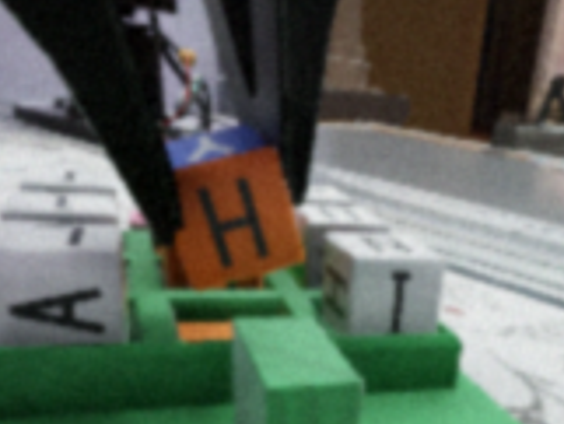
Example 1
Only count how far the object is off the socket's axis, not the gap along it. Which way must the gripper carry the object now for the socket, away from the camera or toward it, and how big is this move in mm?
Away from the camera, 4.2 mm.

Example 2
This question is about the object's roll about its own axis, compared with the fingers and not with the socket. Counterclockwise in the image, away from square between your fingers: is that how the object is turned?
No

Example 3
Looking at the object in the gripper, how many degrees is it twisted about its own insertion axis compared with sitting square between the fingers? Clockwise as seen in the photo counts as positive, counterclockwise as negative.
8°

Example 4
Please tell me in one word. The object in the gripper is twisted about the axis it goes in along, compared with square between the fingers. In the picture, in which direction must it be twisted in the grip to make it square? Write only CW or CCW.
CCW

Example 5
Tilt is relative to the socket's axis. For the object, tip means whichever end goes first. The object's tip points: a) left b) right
b

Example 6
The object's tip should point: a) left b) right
a

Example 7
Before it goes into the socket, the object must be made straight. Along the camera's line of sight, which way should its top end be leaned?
Away from the camera

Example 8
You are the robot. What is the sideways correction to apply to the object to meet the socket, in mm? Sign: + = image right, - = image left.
-1.5 mm

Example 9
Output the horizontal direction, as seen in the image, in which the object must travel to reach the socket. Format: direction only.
left

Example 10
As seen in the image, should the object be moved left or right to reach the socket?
Left
